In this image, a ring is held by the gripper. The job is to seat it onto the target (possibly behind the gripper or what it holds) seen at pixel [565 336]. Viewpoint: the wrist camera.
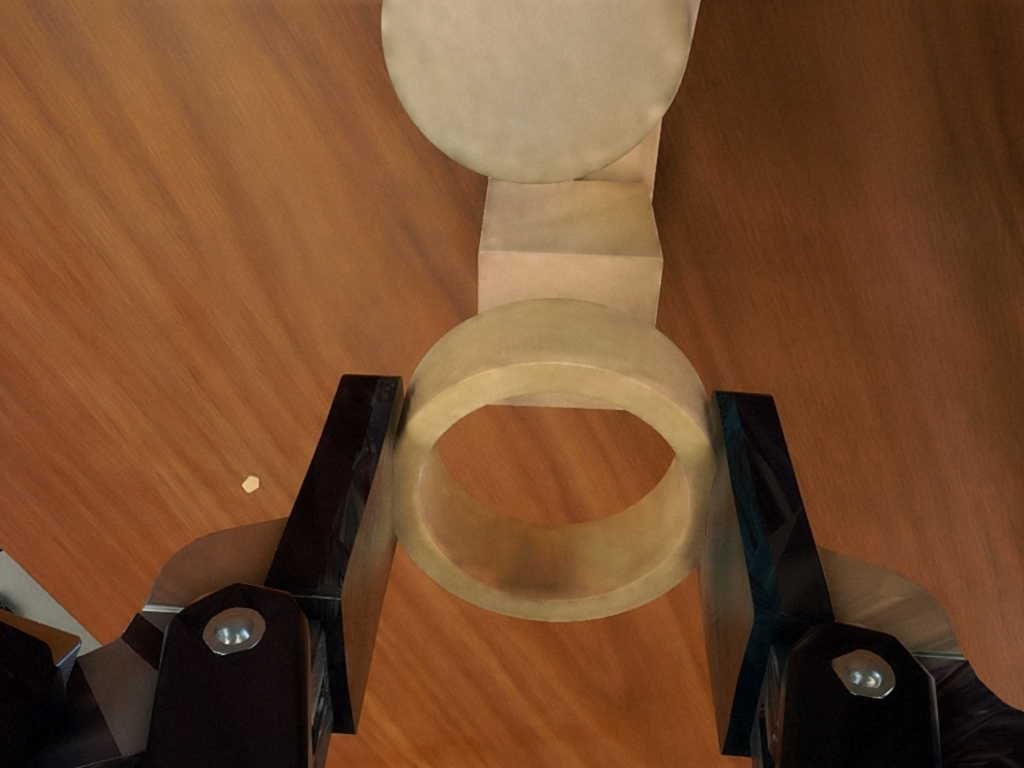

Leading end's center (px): (555, 429)
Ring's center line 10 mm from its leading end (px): (553, 478)
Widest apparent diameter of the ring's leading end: 307 px
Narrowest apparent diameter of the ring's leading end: 246 px
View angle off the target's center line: 31°
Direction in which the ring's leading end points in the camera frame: [0.06, -0.56, 0.83]
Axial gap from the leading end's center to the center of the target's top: 28.8 mm
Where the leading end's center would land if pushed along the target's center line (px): (555, 319)

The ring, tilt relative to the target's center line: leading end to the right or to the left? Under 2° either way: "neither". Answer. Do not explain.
neither

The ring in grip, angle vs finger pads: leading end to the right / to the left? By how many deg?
0°

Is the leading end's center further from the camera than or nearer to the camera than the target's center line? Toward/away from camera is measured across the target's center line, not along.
Nearer

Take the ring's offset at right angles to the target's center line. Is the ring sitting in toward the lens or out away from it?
in
